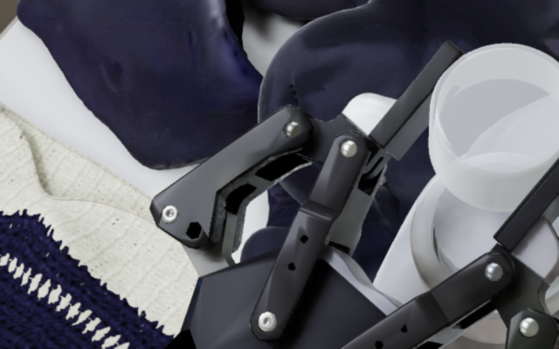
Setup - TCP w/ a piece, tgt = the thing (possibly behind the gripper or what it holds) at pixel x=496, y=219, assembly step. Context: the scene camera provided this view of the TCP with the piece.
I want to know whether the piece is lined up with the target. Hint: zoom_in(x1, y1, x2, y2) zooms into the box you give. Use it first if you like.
zoom_in(229, 0, 559, 330)
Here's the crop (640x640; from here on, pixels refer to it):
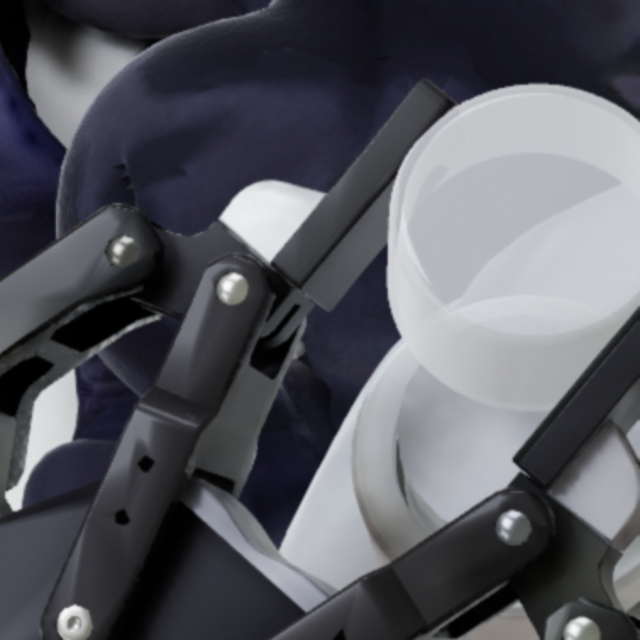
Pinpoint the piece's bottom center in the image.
(531, 276)
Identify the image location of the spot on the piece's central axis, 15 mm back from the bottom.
(533, 239)
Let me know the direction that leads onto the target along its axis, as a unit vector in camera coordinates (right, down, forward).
[0.20, 0.38, 0.90]
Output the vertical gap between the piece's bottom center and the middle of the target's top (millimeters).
21
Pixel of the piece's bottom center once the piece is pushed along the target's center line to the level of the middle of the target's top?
(537, 325)
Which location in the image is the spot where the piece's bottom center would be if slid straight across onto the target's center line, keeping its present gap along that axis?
(511, 381)
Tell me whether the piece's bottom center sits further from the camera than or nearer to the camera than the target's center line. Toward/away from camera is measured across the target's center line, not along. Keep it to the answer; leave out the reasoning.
Further
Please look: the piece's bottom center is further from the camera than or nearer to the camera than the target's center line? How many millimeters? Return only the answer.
18 mm further
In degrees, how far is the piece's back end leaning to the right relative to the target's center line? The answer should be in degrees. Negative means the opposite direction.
4
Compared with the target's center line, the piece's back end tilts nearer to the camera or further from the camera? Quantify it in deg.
1° nearer
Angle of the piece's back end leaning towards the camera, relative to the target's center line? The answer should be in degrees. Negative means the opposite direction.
1
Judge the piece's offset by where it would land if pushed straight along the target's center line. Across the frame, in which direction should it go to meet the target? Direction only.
left
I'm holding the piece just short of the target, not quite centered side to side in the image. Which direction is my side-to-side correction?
Leftward.
